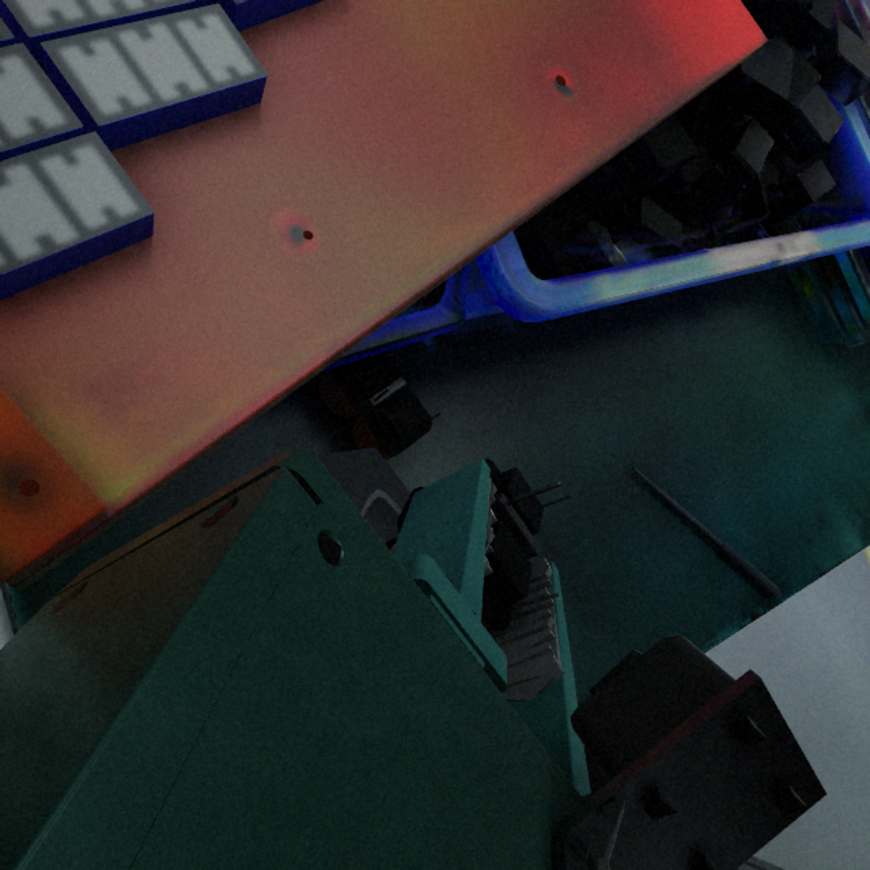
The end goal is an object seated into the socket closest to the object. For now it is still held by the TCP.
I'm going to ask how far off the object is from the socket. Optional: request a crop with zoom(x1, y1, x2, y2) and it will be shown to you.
zoom(210, 450, 630, 870)
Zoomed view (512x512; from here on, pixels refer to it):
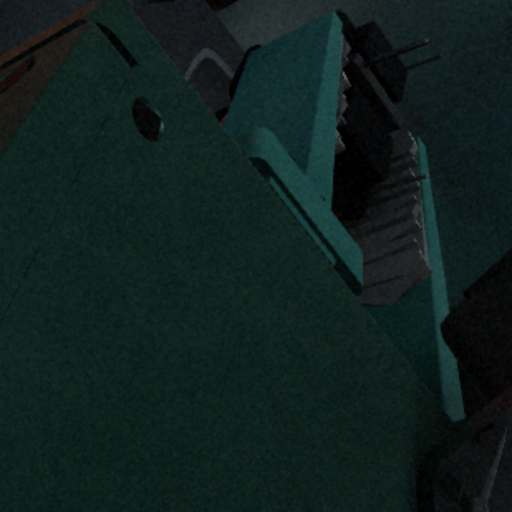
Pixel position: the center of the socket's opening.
(209,148)
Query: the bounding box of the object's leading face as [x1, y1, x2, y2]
[186, 40, 306, 256]
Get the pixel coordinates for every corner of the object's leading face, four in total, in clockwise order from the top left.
(252,40), (306,114), (257,256), (186,170)
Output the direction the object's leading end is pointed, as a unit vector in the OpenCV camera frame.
[-0.79, 0.38, 0.48]
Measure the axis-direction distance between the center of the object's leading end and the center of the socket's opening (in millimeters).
17.2
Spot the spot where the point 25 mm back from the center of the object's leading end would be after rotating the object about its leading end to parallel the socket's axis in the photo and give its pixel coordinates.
(334,109)
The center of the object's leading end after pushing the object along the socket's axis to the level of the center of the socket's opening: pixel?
(205,157)
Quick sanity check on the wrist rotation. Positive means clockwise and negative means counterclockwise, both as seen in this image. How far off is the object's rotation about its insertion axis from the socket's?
2°
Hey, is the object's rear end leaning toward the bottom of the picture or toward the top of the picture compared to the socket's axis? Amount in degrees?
1° down
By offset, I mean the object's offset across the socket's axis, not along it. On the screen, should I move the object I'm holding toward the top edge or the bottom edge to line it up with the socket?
top
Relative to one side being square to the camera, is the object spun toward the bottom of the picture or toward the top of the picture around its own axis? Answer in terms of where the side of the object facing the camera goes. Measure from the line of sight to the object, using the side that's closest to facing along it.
Down
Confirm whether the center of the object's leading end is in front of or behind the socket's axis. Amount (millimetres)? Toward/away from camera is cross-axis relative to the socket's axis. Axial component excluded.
3.1 mm in front
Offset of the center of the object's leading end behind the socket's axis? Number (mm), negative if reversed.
-3.1
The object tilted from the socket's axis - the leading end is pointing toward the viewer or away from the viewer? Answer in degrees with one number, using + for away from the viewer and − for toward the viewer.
1
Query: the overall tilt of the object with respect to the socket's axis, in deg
1
